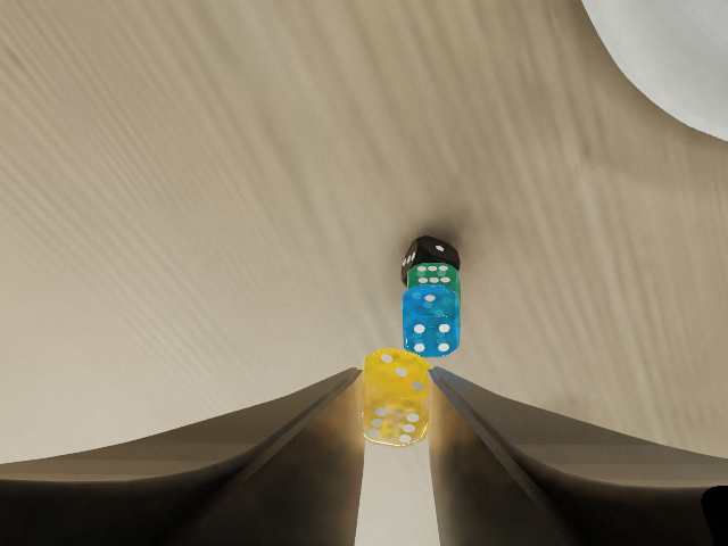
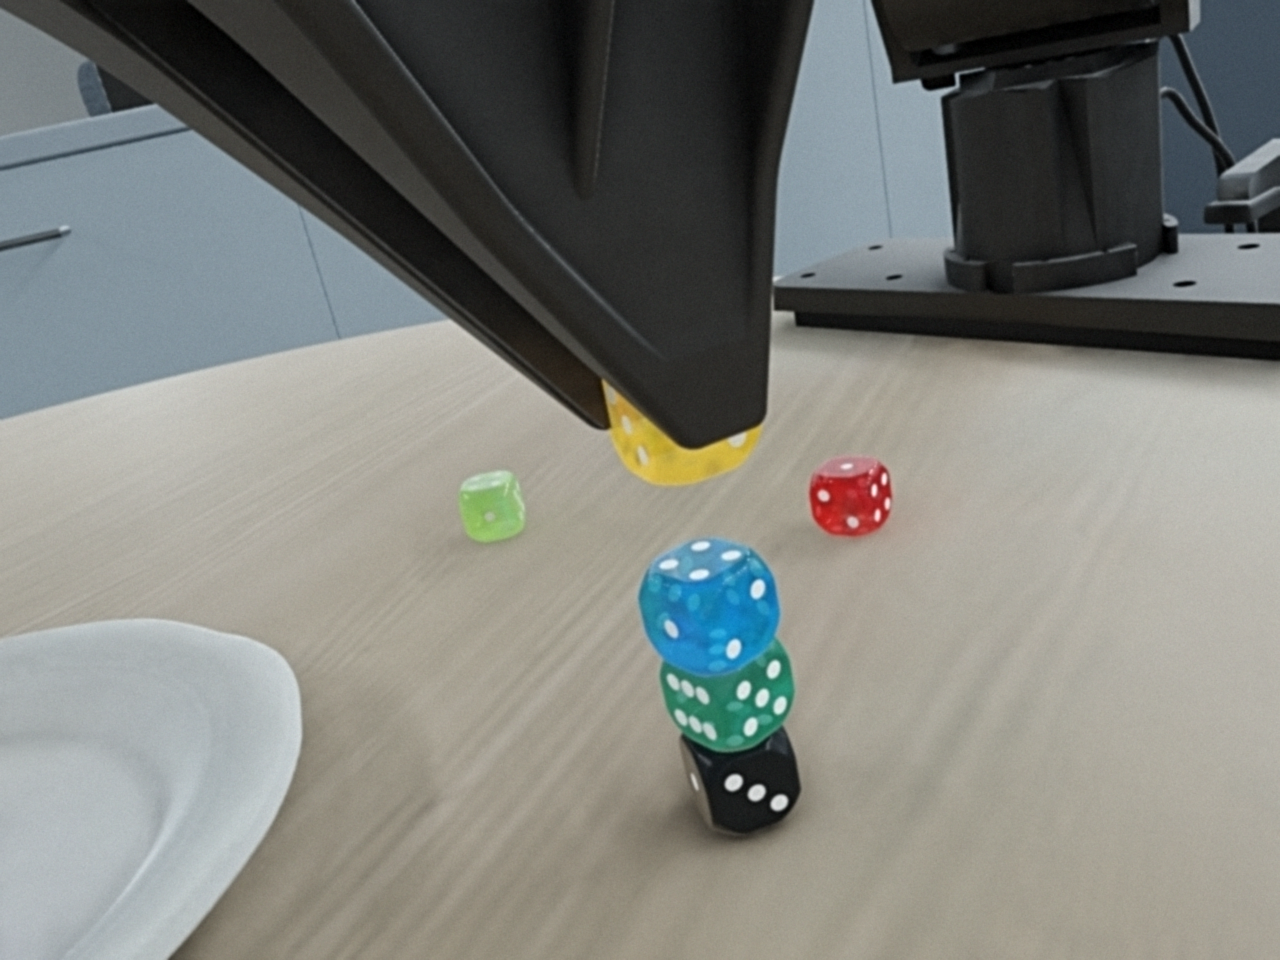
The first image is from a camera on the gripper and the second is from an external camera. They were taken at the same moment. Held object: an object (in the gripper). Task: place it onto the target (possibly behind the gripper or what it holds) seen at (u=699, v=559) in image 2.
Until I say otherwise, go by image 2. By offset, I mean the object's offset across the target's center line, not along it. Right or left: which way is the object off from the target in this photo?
It's off to the right.
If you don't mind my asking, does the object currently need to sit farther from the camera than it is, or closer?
farther
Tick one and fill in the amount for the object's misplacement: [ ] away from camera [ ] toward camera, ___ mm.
Toward camera, 11.0 mm
